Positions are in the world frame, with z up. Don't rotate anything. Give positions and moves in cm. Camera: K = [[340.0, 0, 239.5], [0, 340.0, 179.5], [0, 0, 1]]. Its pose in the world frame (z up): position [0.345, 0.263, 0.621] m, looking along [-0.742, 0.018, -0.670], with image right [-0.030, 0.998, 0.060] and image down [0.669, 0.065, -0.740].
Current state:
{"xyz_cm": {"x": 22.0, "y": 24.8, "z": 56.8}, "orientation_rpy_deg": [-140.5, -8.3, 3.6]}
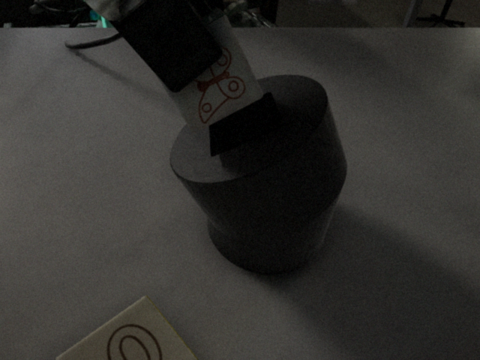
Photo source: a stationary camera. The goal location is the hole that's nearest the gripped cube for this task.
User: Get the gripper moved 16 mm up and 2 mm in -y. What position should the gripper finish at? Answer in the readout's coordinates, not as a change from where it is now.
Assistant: {"x": 22.0, "y": 24.6, "z": 58.4}
